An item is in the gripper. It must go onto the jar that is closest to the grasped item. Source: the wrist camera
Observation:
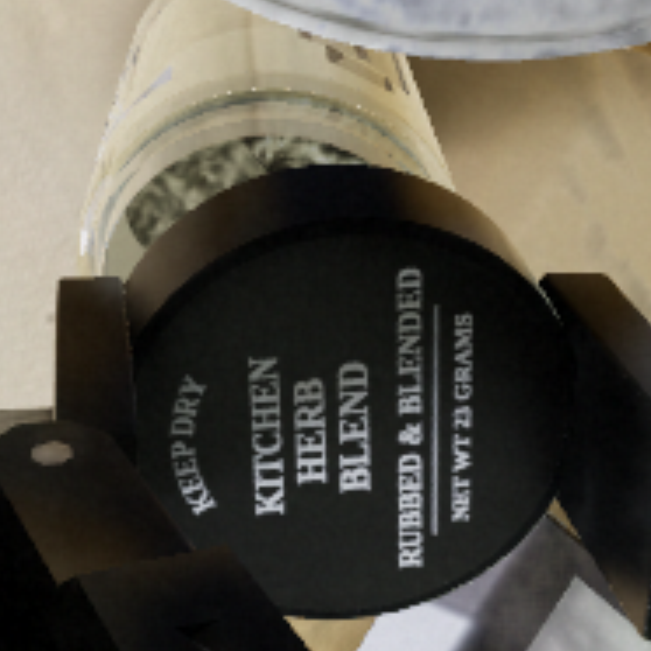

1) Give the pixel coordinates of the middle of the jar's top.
(269, 302)
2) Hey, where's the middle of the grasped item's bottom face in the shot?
(321, 365)
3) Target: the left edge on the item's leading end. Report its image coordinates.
(103, 387)
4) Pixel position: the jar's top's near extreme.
(256, 117)
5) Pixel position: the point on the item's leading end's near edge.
(312, 162)
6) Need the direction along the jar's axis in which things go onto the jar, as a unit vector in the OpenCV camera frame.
[0.15, -0.33, 0.93]
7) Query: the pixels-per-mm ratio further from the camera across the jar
8.0
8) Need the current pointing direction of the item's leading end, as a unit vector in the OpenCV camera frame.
[0.02, -0.39, 0.92]
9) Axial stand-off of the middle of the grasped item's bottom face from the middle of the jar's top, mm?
5 mm
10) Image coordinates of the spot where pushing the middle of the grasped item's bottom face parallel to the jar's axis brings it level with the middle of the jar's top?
(319, 344)
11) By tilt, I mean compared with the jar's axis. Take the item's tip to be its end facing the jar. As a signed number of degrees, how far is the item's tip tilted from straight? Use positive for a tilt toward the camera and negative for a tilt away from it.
+4°
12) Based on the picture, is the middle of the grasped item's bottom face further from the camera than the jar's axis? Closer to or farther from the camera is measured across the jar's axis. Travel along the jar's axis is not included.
yes
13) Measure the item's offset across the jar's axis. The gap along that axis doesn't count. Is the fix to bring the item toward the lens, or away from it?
Toward the lens, 6 mm.
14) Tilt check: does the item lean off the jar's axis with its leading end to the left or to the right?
left
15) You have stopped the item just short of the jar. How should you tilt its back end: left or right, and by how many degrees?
Left, 7°
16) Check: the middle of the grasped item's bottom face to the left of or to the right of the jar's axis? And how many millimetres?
right, 5 mm
